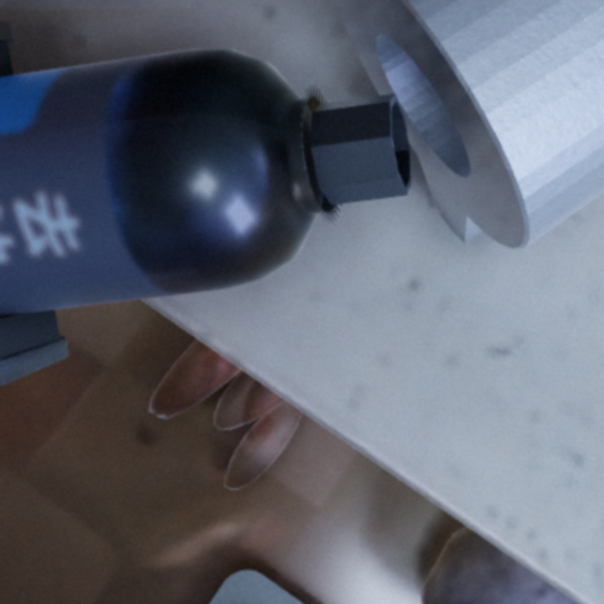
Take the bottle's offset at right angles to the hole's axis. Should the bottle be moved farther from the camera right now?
No
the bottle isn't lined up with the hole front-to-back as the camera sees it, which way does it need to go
forward, toward the camera
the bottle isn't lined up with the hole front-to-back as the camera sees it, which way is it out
back, away from the camera
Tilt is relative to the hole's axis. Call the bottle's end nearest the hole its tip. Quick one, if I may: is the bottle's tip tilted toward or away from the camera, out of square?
Toward
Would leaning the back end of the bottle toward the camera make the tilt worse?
No
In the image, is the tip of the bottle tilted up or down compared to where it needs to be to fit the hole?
down
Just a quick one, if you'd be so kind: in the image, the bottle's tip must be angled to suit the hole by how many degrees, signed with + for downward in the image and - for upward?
-24°
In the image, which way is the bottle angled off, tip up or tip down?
Tip down
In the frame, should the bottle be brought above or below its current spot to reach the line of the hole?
Above
